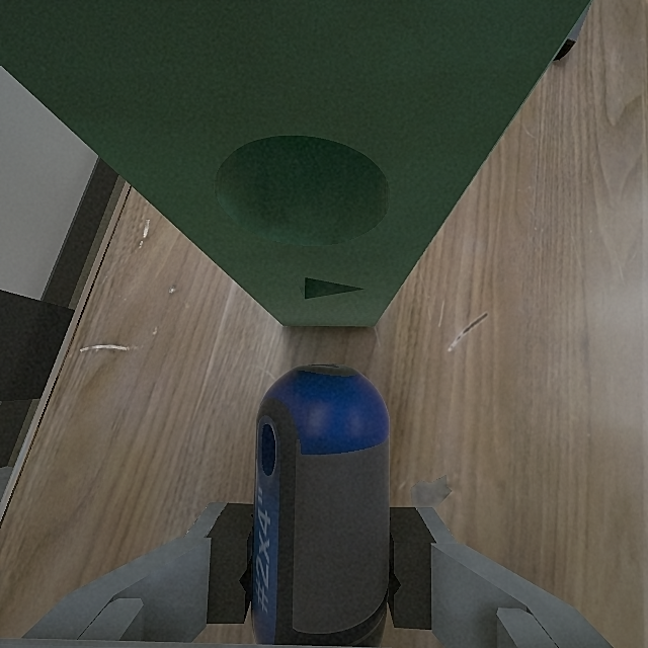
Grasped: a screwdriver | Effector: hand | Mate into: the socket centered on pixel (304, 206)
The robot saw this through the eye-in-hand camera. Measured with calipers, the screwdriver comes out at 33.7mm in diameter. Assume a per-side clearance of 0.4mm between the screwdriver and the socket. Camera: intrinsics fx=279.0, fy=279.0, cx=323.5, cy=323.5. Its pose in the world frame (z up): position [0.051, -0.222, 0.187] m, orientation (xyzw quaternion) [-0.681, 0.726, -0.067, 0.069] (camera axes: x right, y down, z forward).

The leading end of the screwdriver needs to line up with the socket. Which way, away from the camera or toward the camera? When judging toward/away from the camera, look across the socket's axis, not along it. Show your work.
Leading end at (324, 364), socket at (304, 206)
Gap along the axis ≈ 31.1 mm
Pushed straight in, it lands at (326, 254)
Its miss has a component of 45.4 px away from the camera
Scale that way ≈ 2.06 px/mm
Offset = 45.4 / 2.06 = 22.0 mm
Answer: Toward

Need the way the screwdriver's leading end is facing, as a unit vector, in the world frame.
[0.99, -0.08, 0.12]

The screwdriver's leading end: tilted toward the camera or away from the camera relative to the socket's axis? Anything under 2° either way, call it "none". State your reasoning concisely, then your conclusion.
If it were straight, the screwdriver would be seen about 87° from end-on
It's seen about 94° from end-on
Its rear end leans 94 - 87 = 7° away from the camera, so its leading end points toward the camera
Answer: Toward

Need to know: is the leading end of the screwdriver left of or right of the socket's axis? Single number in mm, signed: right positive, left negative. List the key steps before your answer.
Leading end at (324, 364), socket at (304, 206)
Gap along the axis ≈ 31.1 mm
Pushed straight in, it lands at (326, 254)
Its miss has a component of 22.9 px right
Scale that way ≈ 4.08 px/mm
Offset = 22.9 / 4.08 = 5.6 mm
Answer: 5.6

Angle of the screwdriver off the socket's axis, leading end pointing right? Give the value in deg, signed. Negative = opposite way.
0

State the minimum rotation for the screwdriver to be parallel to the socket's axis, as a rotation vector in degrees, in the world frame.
[1, 7, 0]

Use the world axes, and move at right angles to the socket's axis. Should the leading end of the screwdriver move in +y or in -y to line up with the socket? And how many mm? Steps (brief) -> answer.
Move right ≈ -5.6 mm, along [-0.08, -1.00, -0.05]
Move away from the camera ≈ -22.0 mm, along [0.00, 0.05, -1.00]
y: -5.6 × -1.0 + -22.0 × 0.05 = 4.5 mm
Answer: +y, 4.5 mm

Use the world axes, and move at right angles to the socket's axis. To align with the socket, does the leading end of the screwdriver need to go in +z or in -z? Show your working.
Move right ≈ -5.6 mm, along [-0.08, -1.00, -0.05]
Move away from the camera ≈ -22.0 mm, along [0.00, 0.05, -1.00]
z: -5.6 × -0.05 + -22.0 × -1.0 = 22.3 mm
Answer: +z
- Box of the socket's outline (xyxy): [214, 135, 390, 245]
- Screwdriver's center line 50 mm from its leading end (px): (320, 565)
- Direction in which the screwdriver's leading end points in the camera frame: [0.02, -1.00, 0.07]
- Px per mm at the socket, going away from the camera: 2.9
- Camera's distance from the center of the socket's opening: 6.3 cm
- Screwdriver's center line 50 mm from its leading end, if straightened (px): (319, 585)
